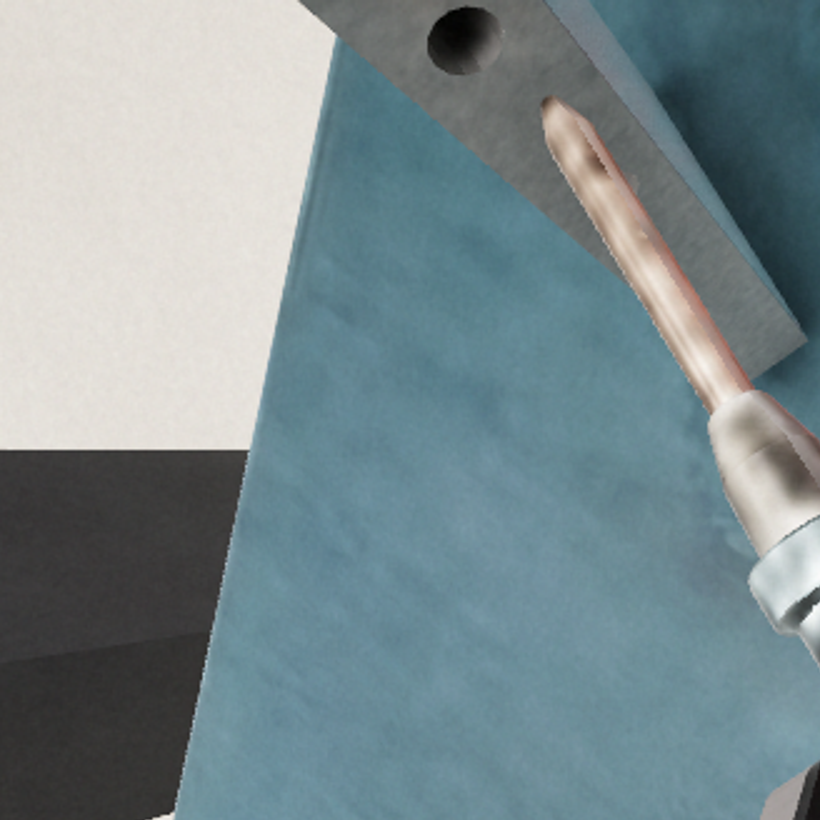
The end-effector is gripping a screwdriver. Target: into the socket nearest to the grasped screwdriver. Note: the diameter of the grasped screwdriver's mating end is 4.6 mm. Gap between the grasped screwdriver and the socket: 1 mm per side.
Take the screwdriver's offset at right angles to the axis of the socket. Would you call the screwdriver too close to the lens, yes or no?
No
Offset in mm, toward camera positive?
-6.0 mm
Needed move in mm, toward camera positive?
6.0 mm
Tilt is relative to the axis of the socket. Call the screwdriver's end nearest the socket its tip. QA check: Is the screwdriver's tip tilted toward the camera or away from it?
The tip is tilted 5° away from the camera.
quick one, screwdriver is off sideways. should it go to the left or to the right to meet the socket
to the left
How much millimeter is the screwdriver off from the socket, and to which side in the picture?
3.4 mm to the right
